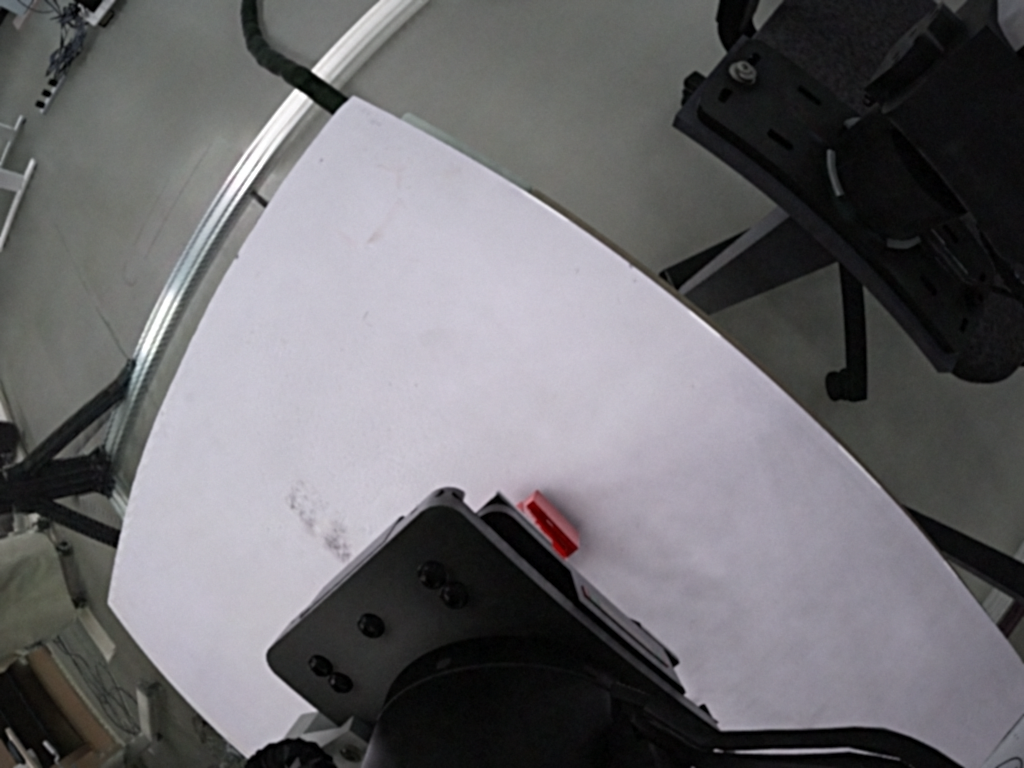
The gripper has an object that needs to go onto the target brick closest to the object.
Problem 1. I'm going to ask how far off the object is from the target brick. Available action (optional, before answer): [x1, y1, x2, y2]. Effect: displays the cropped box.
[440, 440, 640, 640]
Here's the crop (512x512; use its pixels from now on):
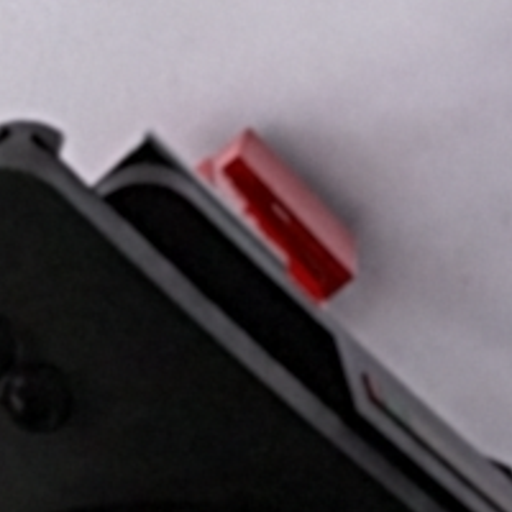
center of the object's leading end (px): [193, 275]
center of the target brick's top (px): [231, 274]
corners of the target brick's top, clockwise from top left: [118, 264], [236, 166], [346, 281], [226, 374]
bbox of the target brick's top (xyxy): [118, 166, 346, 374]
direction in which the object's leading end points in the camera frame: [-0.02, -0.06, 1.00]
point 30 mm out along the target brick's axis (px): [207, 347]
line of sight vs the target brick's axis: 23°
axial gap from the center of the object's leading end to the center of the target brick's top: 8.4 mm
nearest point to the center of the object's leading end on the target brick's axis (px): [225, 292]
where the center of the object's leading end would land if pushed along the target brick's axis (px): [200, 257]
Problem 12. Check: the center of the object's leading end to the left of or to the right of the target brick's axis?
left
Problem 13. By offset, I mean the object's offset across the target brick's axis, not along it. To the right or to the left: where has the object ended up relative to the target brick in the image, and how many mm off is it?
To the left, 6.1 mm
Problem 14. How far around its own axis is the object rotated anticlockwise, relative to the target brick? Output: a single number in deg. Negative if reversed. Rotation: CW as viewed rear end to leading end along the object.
-6
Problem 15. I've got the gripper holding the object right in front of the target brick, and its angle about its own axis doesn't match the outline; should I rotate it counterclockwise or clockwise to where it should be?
Rotate it 6° counterclockwise.
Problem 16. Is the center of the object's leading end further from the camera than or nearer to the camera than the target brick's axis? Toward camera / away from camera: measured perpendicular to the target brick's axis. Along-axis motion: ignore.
nearer
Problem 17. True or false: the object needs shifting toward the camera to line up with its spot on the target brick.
False
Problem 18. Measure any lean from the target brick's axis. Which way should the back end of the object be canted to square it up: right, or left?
It should be canted left.
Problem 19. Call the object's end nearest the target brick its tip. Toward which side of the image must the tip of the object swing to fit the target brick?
Right
